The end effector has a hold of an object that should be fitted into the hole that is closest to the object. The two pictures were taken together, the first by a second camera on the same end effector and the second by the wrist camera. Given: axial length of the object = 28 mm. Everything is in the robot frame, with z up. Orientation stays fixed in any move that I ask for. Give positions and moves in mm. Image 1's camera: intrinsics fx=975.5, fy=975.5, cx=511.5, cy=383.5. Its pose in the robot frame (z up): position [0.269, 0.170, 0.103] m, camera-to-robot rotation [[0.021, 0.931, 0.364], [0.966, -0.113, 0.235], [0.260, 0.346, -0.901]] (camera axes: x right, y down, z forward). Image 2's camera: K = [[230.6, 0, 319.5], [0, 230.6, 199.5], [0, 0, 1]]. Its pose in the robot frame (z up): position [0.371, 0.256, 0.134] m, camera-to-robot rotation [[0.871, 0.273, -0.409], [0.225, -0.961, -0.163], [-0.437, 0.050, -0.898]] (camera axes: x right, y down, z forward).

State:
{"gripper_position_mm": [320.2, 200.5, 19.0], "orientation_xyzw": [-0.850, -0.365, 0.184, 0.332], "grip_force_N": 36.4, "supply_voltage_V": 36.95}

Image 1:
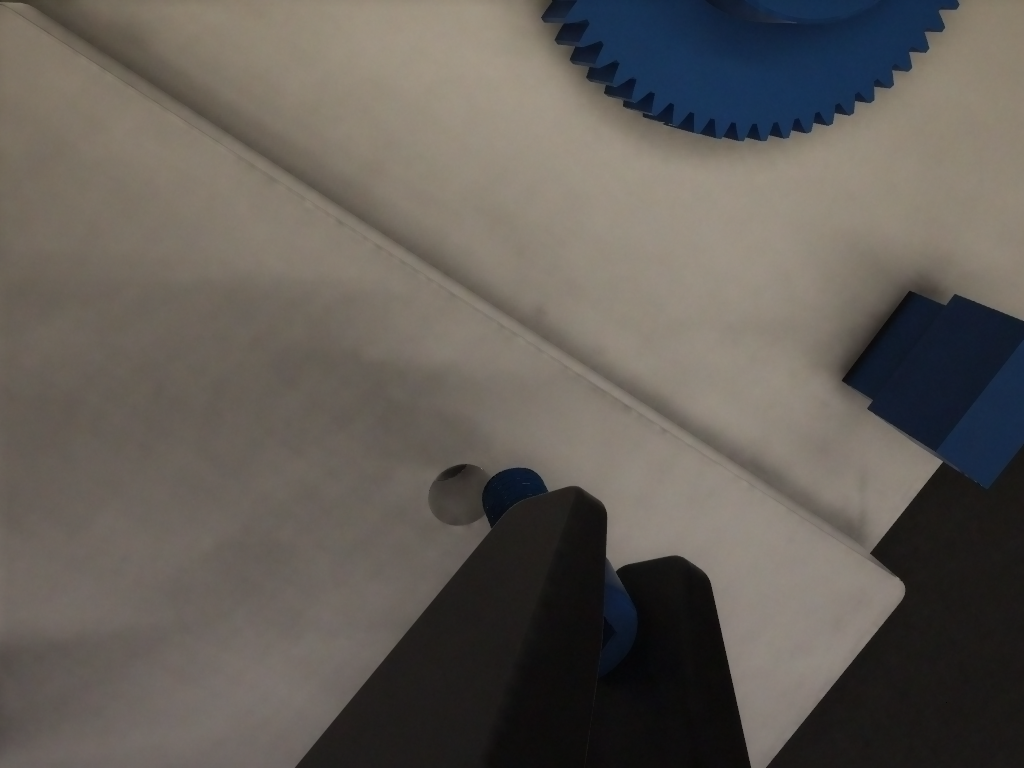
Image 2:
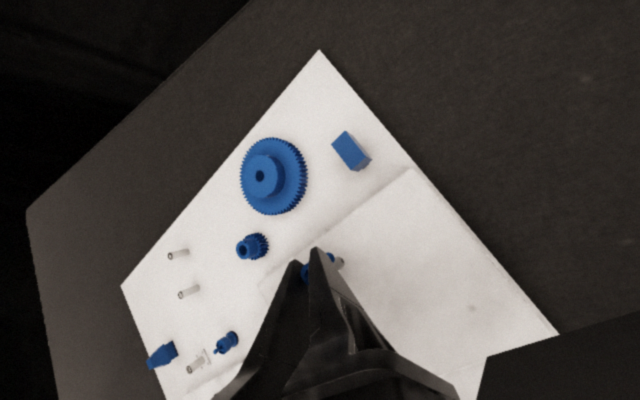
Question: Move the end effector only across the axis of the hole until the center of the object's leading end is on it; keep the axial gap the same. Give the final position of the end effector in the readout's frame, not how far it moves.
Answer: [324.4, 195.9, 19.0]
